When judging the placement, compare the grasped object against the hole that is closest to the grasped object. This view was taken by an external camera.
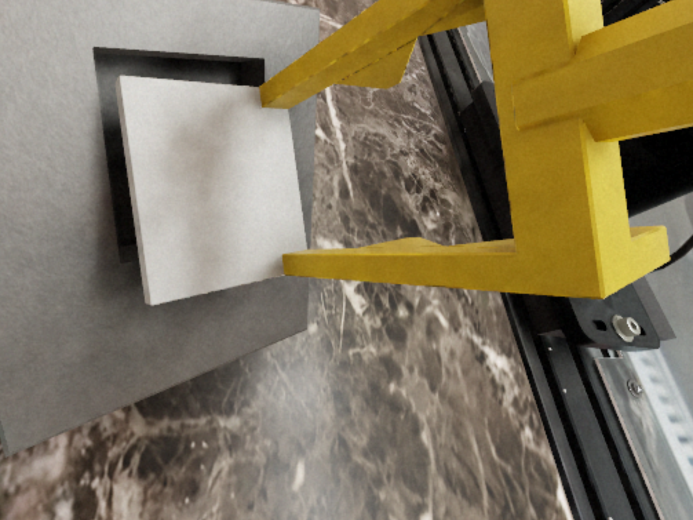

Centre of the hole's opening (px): x=195, y=157
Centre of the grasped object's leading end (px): x=218, y=187
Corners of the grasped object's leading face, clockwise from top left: x=114, y=82, x=277, y=94, x=300, y=269, x=145, y=303
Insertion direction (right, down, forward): [-0.57, -0.26, 0.78]
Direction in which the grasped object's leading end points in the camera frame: [-0.52, 0.06, 0.85]
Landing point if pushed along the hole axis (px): x=198, y=179
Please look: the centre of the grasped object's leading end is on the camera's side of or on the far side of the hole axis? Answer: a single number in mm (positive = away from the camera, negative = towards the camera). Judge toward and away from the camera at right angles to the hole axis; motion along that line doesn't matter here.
3
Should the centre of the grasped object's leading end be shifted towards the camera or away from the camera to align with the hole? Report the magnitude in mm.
3 mm towards
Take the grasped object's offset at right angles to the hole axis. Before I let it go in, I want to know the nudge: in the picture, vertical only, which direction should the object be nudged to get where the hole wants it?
Up
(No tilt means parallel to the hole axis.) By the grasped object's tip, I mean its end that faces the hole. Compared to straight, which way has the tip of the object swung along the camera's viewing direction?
Away from the camera
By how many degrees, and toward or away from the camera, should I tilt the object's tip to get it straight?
8 degrees, toward the camera.
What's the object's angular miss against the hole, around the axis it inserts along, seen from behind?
3 degrees clockwise
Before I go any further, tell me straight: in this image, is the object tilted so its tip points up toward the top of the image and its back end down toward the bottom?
No
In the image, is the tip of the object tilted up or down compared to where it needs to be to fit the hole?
down
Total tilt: 19°
